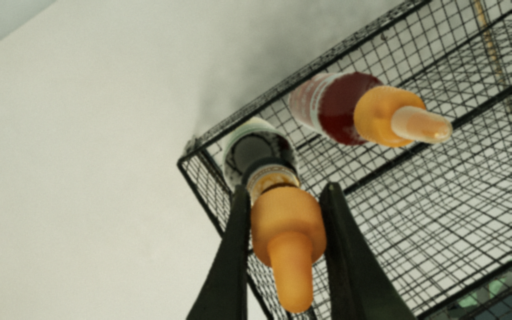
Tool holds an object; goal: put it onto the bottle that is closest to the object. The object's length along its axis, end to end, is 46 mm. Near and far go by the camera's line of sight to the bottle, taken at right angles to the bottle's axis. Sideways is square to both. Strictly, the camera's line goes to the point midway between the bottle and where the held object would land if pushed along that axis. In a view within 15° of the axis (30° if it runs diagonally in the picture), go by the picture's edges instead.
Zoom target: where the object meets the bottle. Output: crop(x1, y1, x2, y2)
crop(180, 100, 400, 320)
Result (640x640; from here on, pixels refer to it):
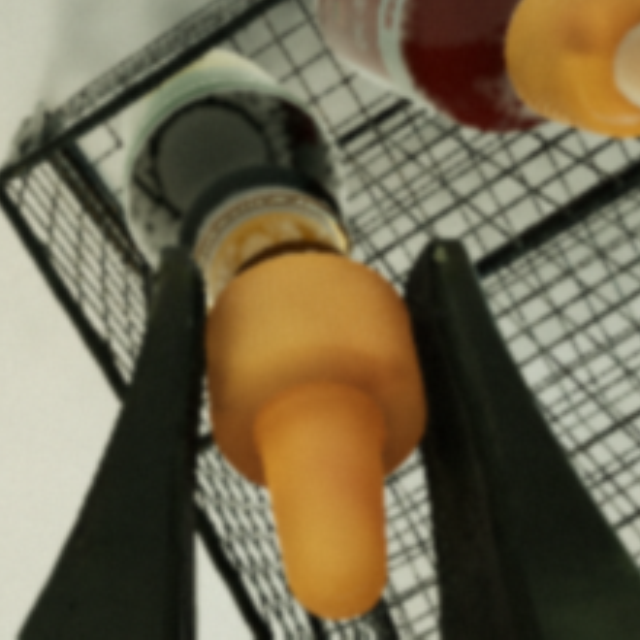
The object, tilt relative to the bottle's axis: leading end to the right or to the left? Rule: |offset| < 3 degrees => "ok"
right
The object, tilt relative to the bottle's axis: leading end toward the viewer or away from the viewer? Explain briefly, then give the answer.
Leading end at (306, 334)
30 mm back along its center line: (325, 491)
If it were straight, that would be at (362, 444)
The difference has a component of 31.1 px away from the viewer
At about 6.73 px/mm, that's 31.1 / 6.73 = 4.6 mm
Its rear end leans asin(4.6 / 30) = 9° that way, so its leading end points toward the viewer
=> toward
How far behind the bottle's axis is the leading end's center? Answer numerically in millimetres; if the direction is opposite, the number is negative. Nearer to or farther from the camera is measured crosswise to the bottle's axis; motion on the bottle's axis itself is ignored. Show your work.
Leading end at (306, 334), bottle at (295, 310)
Gap along the axis ≈ 9.6 mm
Pushed straight on, it lands at (293, 308)
Its miss has a component of 2.3 px toward the viewer
Scale that way ≈ 5.32 px/mm
Offset = 2.3 / 5.32 = 0.4 mm
=> -0.4
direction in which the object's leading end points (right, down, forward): [0.01, -0.49, 0.87]
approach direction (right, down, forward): [-0.13, -0.27, 0.95]
